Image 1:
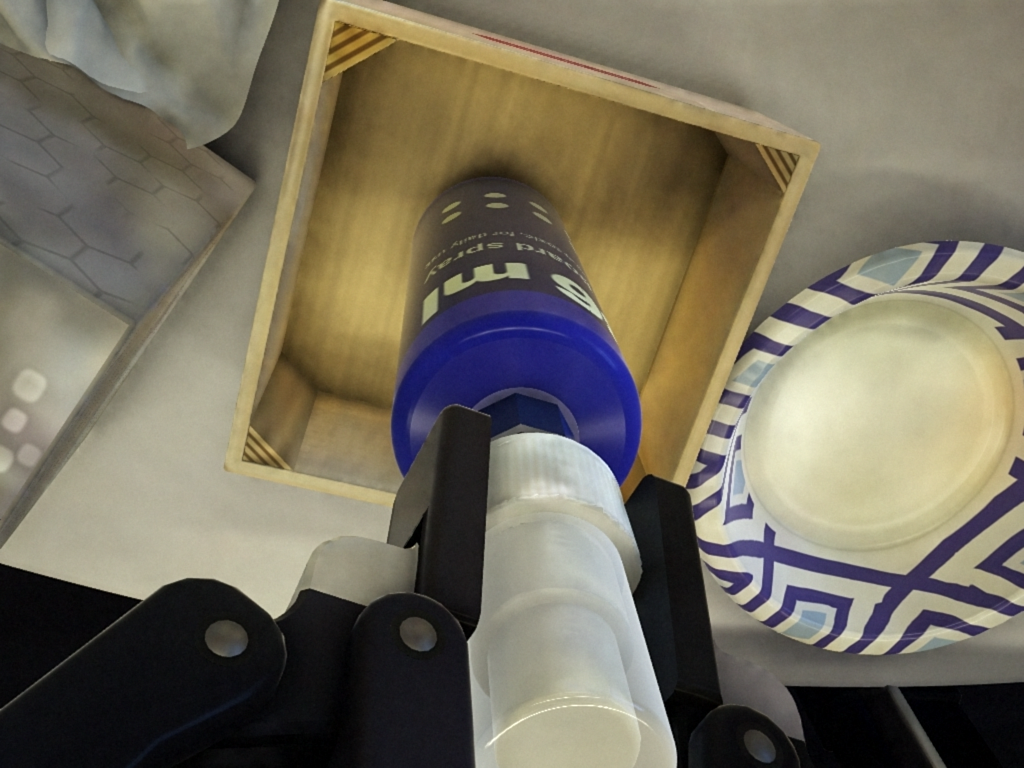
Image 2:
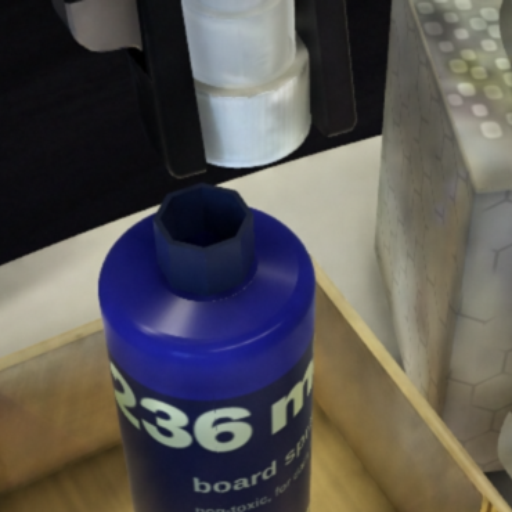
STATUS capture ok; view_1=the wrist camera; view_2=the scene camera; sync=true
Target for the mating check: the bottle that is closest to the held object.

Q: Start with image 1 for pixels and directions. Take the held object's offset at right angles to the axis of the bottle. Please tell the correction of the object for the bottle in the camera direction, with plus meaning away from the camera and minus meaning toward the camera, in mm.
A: +11.9 mm

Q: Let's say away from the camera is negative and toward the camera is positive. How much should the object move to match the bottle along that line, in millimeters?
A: -11.9 mm

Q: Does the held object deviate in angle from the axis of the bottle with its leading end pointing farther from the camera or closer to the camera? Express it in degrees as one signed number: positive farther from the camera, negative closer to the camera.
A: -1

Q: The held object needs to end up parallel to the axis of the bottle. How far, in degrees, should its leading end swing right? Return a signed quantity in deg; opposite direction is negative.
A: 1

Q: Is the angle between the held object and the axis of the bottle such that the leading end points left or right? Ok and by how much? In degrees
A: 1 degree left
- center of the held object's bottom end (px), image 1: (529, 516)
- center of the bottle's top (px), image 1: (524, 479)
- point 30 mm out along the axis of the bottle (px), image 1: (537, 570)
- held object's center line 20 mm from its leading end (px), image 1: (543, 597)
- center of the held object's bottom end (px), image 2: (241, 121)
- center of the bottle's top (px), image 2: (203, 216)
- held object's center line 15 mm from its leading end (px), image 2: (237, 61)
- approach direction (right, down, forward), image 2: [-0.05, 0.67, 0.74]
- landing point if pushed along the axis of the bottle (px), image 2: (245, 239)
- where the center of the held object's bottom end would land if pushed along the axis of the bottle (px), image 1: (515, 421)

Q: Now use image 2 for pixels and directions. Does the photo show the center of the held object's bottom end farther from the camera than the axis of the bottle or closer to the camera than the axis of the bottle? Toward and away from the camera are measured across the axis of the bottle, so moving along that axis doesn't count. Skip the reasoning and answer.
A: closer

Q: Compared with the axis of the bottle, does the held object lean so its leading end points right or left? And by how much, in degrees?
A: 1 degree right

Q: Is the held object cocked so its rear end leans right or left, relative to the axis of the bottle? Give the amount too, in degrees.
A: 1 degree left
